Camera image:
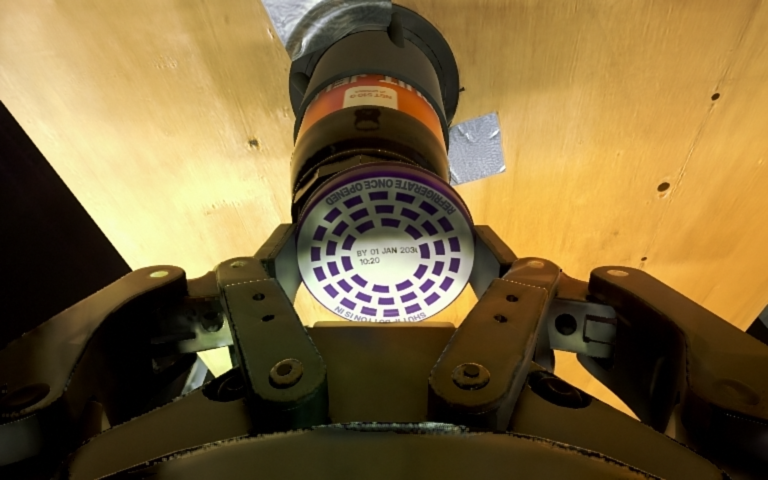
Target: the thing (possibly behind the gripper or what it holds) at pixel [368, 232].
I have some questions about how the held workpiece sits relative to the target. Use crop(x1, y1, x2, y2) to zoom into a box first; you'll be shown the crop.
crop(170, 10, 550, 390)
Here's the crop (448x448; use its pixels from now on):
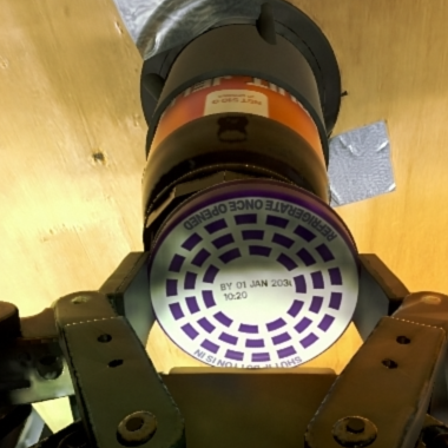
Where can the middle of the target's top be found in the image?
[234, 262]
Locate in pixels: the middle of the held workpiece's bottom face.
[254, 278]
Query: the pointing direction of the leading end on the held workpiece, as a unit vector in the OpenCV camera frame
[0.01, -0.51, 0.86]
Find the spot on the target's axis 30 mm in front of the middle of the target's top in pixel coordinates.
[231, 332]
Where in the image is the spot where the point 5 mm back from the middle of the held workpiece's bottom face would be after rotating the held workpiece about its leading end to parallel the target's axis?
[254, 289]
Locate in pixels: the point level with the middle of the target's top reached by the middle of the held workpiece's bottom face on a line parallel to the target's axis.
[253, 263]
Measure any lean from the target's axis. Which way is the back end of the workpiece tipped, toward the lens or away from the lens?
Toward the lens
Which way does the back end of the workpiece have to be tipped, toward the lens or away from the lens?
Away from the lens
